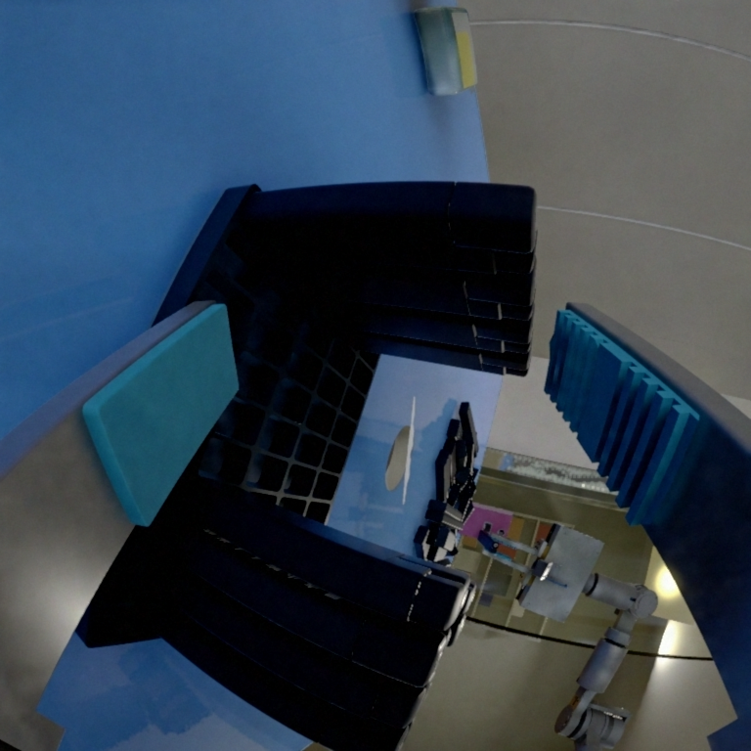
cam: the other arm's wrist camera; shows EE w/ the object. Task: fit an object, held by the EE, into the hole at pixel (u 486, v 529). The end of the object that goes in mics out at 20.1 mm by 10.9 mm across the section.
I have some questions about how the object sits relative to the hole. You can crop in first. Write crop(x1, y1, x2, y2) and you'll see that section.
crop(420, 480, 520, 580)
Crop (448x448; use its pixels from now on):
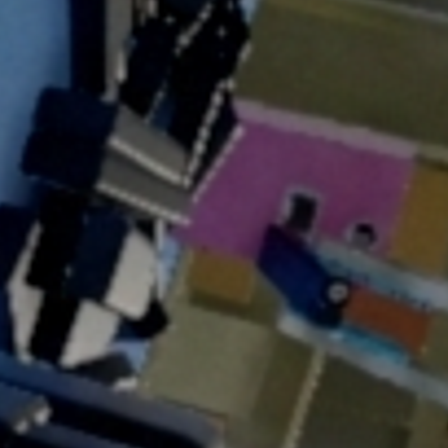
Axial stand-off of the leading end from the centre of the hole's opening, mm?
Hard to tell when looking along the axis: about 0 to 14 mm. A side view would settle it.
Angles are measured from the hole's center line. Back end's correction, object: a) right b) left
b
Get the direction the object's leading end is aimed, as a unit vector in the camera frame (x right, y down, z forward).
[-0.01, 0.14, 0.99]
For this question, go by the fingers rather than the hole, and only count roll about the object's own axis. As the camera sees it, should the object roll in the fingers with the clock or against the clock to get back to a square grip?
with the clock
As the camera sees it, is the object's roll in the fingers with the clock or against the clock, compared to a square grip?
against the clock
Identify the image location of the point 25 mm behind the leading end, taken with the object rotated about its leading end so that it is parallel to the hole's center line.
(265,262)
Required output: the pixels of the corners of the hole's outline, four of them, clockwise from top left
(290,190), (320,198), (305,249), (275,242)
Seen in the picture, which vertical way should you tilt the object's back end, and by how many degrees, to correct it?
Up, 3°
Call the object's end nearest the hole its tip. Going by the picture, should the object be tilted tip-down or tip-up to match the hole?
tip-down
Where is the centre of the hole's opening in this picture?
(297,220)
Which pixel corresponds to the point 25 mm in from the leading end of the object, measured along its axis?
(291,264)
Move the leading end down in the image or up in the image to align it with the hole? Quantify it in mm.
10.0 mm up
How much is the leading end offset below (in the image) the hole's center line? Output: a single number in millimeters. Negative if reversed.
10.0
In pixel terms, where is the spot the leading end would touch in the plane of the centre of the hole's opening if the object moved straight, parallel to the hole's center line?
(274,245)
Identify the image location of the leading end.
(273,247)
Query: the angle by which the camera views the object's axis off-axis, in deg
22
